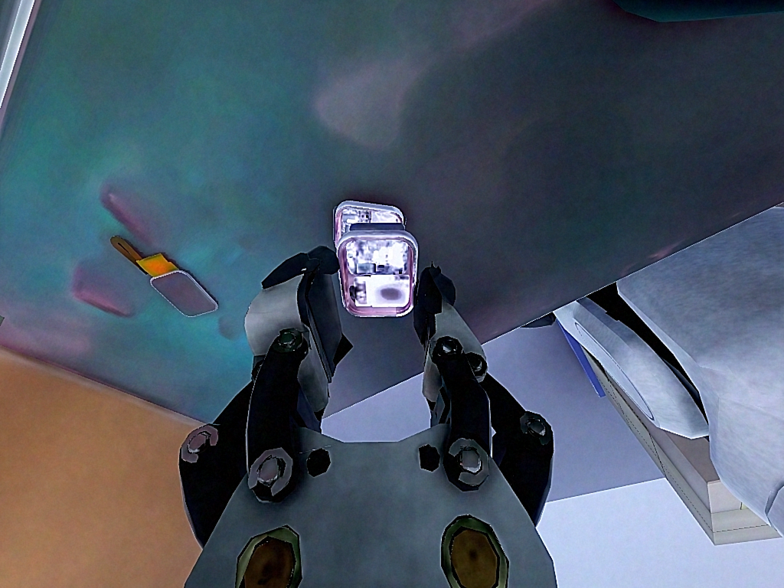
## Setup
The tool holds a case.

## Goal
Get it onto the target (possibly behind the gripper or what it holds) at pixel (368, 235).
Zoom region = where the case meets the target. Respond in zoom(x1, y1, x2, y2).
zoom(290, 150, 470, 330)
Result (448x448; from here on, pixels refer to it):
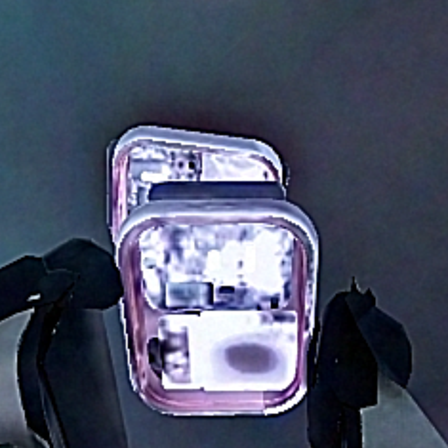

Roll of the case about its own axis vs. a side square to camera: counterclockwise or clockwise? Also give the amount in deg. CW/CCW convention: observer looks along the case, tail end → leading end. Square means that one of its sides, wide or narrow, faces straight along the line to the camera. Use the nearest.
5° counterclockwise

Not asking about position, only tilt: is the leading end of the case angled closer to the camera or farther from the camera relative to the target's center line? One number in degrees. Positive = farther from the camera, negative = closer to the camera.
5

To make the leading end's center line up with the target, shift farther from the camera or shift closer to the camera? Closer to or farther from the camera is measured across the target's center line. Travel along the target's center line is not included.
Farther
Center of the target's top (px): [194, 212]
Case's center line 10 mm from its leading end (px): [219, 318]
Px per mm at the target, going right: 3.7
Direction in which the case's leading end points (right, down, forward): [-0.02, -0.54, 0.84]
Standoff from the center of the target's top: 48 mm
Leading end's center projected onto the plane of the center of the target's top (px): [224, 200]
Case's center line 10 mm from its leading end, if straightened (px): [219, 322]
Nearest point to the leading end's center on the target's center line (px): [183, 309]
